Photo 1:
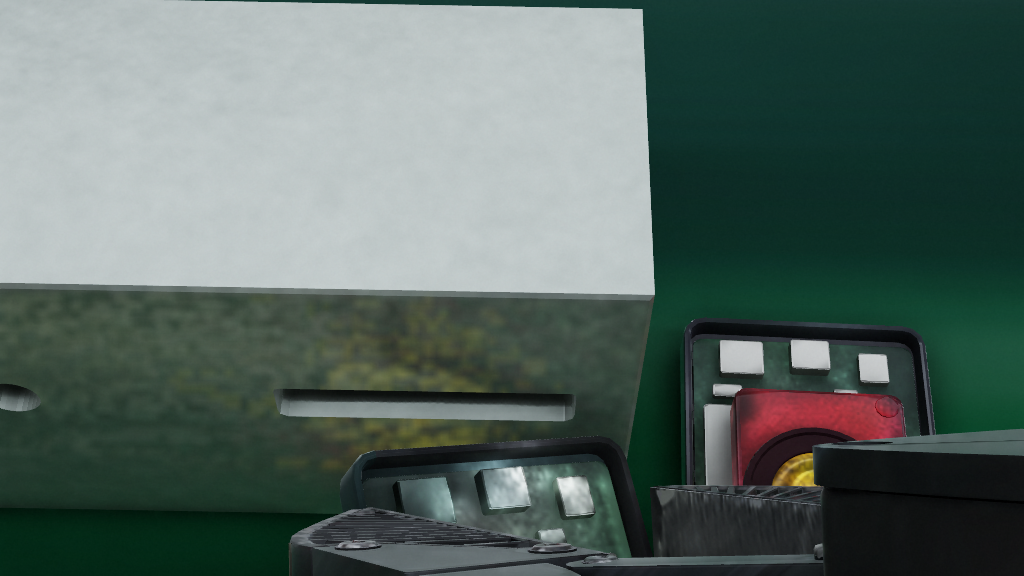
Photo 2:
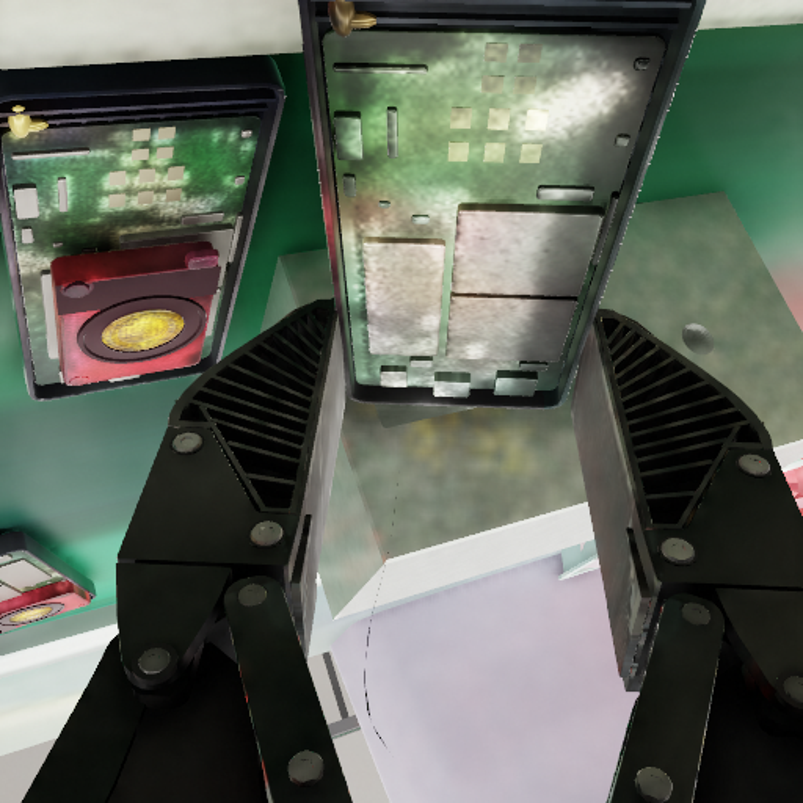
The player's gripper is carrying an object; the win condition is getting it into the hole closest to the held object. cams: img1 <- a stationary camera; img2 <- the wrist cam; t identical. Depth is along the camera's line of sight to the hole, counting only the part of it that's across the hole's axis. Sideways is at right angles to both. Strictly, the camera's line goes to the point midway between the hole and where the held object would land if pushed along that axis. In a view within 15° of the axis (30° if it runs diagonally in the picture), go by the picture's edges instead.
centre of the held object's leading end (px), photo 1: (481, 450)
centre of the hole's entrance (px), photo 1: (425, 405)
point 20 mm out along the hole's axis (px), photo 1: (419, 512)
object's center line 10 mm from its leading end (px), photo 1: (494, 507)
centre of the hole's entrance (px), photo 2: (472, 389)
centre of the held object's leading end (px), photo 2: (454, 391)
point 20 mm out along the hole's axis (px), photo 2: (500, 351)
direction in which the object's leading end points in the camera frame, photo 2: [0.01, 0.46, 0.89]
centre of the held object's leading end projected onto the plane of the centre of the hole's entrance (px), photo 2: (441, 410)
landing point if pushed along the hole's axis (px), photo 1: (482, 396)
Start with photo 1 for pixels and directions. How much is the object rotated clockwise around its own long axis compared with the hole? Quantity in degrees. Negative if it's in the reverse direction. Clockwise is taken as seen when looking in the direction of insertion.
22
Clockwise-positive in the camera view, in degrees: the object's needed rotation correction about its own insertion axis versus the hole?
-22°
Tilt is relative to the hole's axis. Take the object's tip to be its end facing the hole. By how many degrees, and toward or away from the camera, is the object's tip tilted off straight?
6 degrees, toward the camera.
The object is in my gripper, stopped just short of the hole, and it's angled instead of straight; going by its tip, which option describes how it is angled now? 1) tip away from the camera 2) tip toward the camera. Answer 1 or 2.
2
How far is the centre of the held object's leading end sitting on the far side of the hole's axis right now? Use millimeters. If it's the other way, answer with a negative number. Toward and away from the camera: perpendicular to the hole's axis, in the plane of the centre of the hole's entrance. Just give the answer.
-4.0
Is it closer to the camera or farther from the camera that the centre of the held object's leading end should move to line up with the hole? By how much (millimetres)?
farther, 4.0 mm
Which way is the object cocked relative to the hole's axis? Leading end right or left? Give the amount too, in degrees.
left, 14°
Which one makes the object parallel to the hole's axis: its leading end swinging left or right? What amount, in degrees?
right, 14°
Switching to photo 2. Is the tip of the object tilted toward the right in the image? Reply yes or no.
yes
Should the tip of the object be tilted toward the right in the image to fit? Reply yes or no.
no
